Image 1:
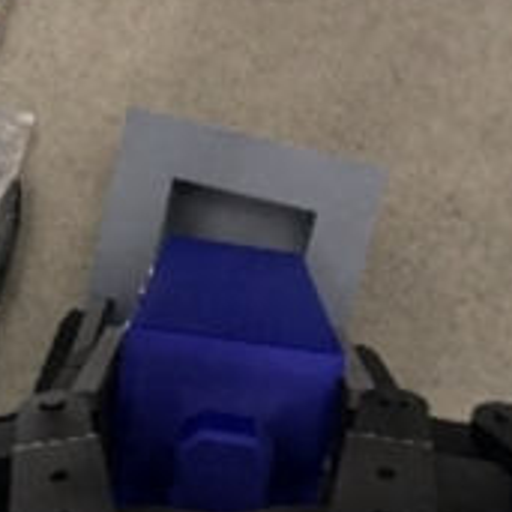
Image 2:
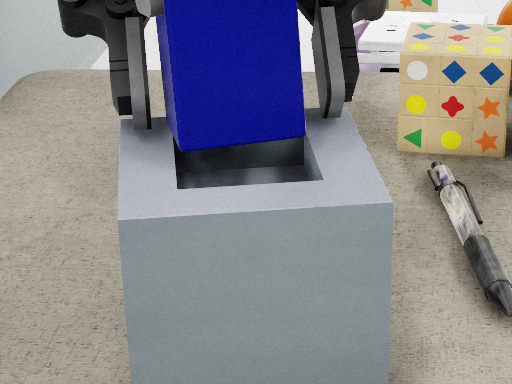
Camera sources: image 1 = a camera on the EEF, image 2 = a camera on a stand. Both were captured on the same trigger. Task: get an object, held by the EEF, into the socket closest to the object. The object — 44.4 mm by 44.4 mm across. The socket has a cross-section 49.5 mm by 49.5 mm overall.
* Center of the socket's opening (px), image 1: (227, 266)
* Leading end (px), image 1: (225, 308)
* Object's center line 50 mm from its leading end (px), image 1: (222, 378)
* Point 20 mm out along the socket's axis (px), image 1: (226, 275)
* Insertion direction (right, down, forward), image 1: [0.02, -0.07, 1.00]
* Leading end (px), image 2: (234, 130)
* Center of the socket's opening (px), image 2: (244, 156)
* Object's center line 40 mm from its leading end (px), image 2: (224, 20)
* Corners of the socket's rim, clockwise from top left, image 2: (172, 135), (304, 126), (324, 180), (176, 190)
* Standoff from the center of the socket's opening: 5.1 mm
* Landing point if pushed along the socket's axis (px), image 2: (234, 143)
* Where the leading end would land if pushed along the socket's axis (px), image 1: (225, 305)

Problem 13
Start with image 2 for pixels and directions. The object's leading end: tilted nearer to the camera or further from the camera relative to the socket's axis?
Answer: Nearer

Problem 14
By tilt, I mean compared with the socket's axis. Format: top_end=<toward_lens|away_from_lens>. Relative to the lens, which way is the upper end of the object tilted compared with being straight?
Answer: top_end=away_from_lens

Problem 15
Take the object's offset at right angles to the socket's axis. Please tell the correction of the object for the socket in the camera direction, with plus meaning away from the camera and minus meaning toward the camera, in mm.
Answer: -12.7 mm

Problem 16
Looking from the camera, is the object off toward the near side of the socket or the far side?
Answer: Far side

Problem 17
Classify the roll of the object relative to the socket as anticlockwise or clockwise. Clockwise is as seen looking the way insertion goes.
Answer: Anticlockwise

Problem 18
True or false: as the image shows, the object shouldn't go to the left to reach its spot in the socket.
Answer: True

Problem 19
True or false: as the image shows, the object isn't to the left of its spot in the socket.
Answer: False

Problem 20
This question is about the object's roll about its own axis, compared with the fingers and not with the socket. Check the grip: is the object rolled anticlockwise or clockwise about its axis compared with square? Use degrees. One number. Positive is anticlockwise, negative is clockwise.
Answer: -9

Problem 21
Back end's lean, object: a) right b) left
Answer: b
